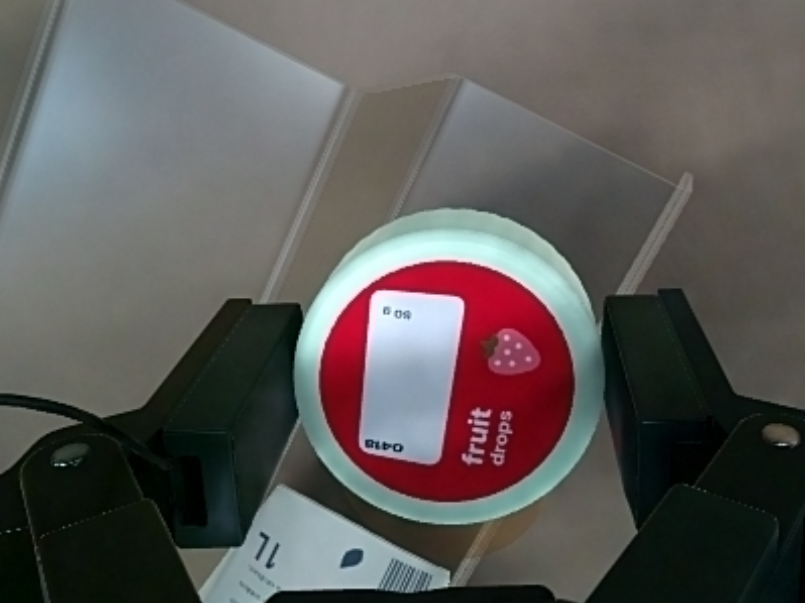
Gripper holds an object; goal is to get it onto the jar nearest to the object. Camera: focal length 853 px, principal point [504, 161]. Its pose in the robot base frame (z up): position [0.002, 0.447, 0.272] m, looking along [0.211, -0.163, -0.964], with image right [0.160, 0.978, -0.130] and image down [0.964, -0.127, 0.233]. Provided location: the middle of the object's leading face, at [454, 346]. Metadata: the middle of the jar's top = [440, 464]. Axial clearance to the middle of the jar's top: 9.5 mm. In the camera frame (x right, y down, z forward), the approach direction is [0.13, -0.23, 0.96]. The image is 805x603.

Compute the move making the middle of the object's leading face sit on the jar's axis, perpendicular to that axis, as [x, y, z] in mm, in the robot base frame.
[31.1, -10.5, 0.0]
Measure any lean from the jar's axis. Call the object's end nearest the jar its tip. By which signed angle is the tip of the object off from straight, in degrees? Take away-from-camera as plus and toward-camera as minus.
+7°
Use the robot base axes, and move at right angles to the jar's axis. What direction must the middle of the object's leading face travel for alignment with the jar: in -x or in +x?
+x
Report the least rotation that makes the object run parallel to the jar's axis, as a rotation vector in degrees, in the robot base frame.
[8, 3, 0]
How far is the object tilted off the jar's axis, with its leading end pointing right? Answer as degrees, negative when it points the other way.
-5
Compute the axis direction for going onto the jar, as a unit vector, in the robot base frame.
[0.00, 0.00, -1.00]
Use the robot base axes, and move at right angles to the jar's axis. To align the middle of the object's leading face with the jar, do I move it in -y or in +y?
-y
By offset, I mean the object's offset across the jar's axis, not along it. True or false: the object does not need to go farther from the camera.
False
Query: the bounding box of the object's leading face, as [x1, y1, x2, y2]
[312, 207, 596, 478]
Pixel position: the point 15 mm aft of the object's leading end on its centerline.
[449, 378]
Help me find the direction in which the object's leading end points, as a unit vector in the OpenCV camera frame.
[0.00, -0.16, 0.99]
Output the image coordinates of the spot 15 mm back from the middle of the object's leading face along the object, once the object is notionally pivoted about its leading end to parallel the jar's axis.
[438, 384]
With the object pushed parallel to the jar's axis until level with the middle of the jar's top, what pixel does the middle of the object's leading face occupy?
[463, 326]
